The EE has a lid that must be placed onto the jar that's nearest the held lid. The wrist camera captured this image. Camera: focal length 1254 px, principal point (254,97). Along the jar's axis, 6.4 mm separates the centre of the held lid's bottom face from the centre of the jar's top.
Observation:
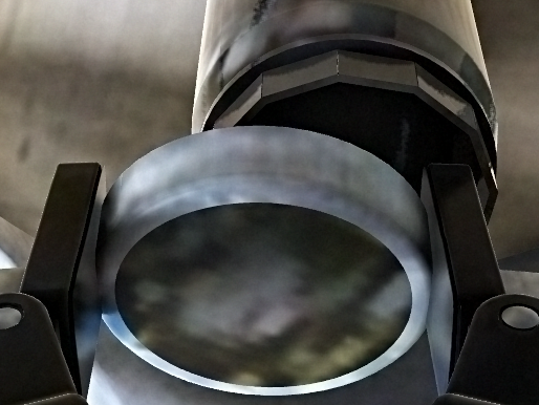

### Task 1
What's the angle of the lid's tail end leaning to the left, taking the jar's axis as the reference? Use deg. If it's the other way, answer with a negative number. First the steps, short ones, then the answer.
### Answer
Leading end at (264,242)
10 mm back along its center line: (262,291)
If it were straight, that would be at (262,282)
The difference has a component of 0.6 px to the left
At about 6.41 px/mm, that's 0.6 / 6.41 = 0.1 mm
Its tail end leans asin(0.1 / 10) = 1° that way, so its leading end points to the right
=> 1
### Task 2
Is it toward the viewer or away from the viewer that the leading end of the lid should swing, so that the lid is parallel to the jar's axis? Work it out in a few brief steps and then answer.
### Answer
Leading end at (264,242)
10 mm back along its center line: (262,291)
If it were straight, that would be at (262,282)
The difference has a component of 10.7 px away from the viewer
At about 4.99 px/mm, that's 10.7 / 4.99 = 2.1 mm
Its tail end leans asin(2.1 / 10) = 12° that way, so its leading end points toward the viewer
=> Away
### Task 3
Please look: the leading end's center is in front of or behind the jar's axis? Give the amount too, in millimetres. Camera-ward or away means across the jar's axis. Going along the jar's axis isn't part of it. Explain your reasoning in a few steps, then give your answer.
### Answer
Leading end at (264,242), jar at (348,202)
Gap along the axis ≈ 6.4 mm
Pushed straight on, it lands at (265,218)
Its miss has a component of 16.2 px away from the viewer
Scale that way ≈ 4.89 px/mm
Offset = 16.2 / 4.89 = 3.3 mm
=> Behind, 3.3 mm
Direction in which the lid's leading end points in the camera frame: [0.04, -0.69, 0.72]
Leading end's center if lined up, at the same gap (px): (349,226)
